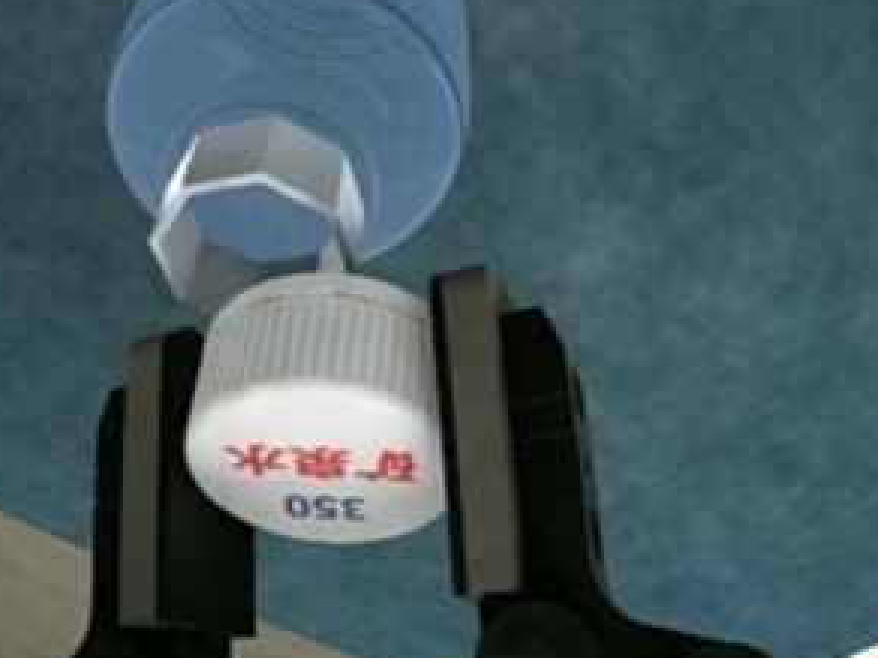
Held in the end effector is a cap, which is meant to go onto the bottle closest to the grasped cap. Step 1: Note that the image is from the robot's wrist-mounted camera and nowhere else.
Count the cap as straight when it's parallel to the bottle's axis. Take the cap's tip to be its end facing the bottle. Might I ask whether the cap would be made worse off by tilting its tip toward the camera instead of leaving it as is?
Yes
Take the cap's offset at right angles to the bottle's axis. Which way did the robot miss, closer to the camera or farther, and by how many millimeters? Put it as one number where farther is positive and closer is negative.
+4.3 mm
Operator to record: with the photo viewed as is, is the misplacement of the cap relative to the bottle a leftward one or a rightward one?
Rightward
